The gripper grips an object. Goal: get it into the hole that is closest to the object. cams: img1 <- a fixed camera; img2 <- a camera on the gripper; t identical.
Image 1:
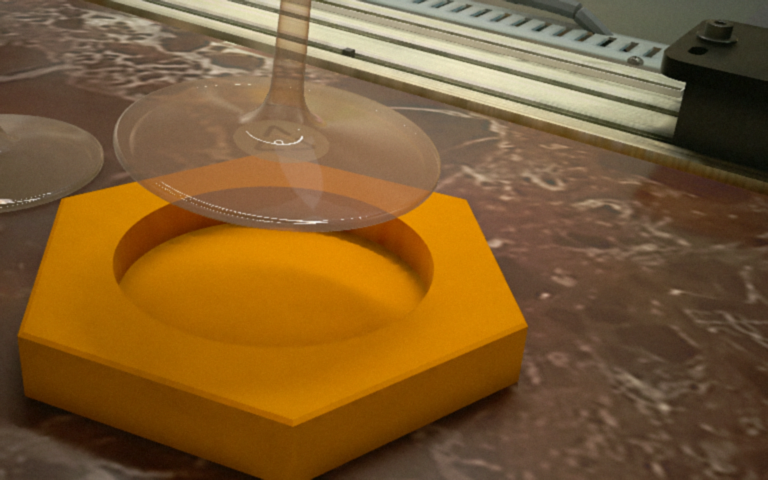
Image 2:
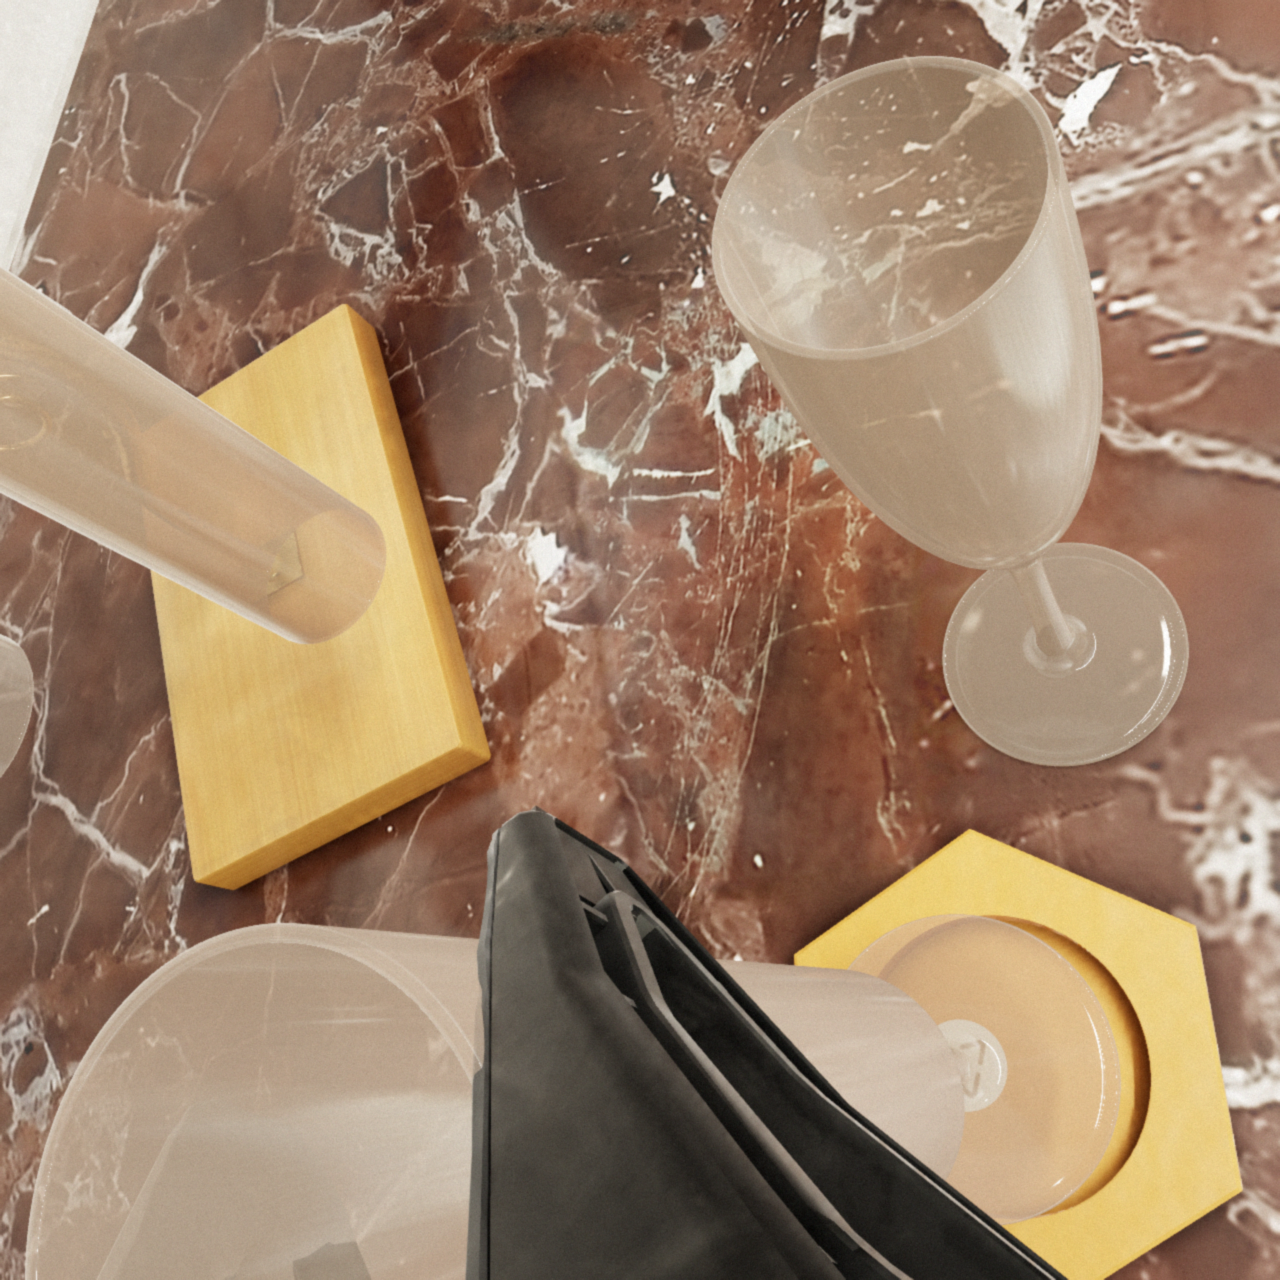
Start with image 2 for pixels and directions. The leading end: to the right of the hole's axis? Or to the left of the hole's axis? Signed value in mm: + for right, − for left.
-2.7
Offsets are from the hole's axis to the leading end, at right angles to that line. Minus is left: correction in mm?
2.7 mm
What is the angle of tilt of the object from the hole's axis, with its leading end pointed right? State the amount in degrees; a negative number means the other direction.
1
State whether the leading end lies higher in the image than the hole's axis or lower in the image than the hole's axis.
lower
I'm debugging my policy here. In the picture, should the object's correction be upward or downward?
Upward
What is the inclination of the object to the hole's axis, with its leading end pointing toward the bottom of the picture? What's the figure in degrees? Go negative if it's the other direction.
-5
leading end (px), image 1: [280, 148]
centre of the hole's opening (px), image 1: [276, 255]
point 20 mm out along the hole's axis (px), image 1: [278, 178]
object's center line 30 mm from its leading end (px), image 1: [294, 15]
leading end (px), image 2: [963, 1064]
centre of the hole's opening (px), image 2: [995, 1061]
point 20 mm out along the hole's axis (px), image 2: [981, 1058]
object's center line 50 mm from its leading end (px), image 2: [915, 1077]
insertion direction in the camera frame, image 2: [0.42, 0.32, 0.85]
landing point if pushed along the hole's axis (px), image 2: [985, 1068]
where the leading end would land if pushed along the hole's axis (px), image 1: [277, 262]
